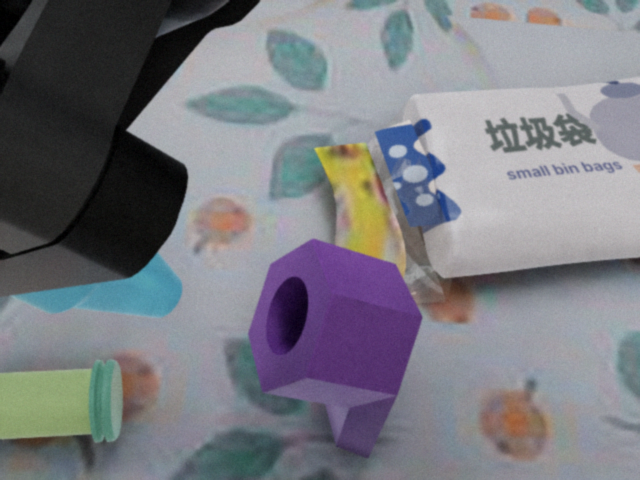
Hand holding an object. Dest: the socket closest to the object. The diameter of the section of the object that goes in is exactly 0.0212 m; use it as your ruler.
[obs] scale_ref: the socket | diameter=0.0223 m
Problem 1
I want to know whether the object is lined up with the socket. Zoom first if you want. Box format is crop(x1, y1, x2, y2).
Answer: crop(100, 170, 330, 400)
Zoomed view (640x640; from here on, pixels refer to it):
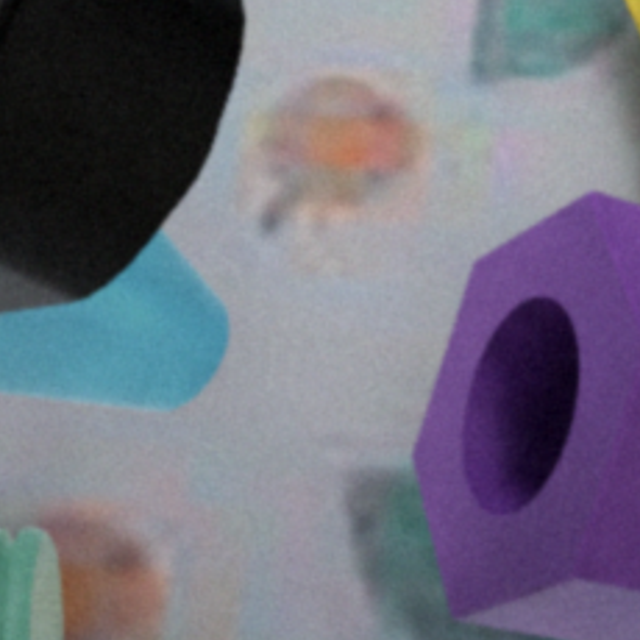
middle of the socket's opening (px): (518, 404)
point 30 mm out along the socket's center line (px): (242, 338)
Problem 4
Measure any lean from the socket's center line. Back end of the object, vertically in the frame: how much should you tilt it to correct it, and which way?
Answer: 13°, down
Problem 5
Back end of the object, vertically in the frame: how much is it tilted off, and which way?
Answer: 13°, up
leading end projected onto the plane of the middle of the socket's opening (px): (521, 434)
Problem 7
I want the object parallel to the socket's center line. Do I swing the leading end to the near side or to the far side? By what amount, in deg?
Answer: near side, 9 degrees
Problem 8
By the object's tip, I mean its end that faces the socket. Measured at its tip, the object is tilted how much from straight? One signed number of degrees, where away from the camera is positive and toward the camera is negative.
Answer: +9°
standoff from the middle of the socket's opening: 35 mm
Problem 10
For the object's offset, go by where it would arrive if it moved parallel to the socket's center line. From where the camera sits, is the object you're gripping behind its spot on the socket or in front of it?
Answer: In front
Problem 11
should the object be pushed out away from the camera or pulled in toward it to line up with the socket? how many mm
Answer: pushed out away from the camera, 2 mm
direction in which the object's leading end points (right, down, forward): [0.67, 0.47, 0.58]
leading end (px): (194, 358)
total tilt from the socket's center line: 16 degrees
